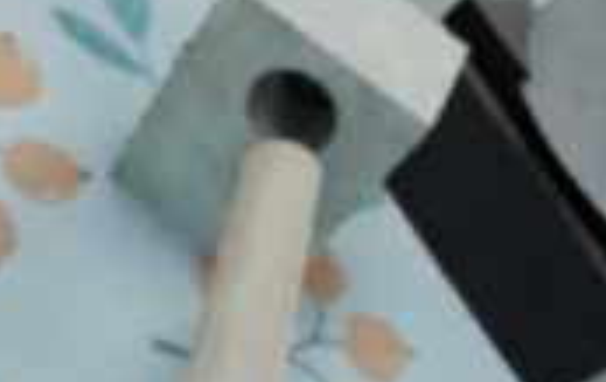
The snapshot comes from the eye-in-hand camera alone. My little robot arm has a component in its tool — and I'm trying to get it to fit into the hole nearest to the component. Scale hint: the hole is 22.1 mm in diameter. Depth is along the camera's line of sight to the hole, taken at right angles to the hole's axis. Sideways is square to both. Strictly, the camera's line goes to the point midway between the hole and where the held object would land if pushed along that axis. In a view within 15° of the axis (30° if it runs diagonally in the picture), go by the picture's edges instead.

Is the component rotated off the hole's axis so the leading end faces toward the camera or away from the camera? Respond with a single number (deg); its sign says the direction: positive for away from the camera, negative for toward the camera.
-1

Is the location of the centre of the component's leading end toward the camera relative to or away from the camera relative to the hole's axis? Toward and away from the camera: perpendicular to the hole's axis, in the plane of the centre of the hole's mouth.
Away

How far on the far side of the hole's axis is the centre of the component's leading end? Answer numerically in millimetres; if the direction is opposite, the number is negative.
+3.6

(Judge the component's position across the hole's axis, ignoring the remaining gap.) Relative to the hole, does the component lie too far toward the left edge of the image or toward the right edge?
It lies too far toward the right edge.

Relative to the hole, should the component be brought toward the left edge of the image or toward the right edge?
It should be brought toward the left edge.

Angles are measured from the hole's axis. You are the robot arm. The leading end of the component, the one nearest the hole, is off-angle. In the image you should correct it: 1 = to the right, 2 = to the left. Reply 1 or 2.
1
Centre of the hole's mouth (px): (290, 113)
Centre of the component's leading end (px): (282, 168)
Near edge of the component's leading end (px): (301, 142)
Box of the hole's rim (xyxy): [245, 68, 337, 155]
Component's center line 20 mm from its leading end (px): (267, 231)
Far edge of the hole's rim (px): (267, 145)
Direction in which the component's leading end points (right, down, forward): [0.22, -0.59, 0.78]
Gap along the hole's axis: 13.8 mm
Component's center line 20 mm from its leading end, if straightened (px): (248, 216)
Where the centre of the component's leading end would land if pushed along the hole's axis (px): (302, 138)
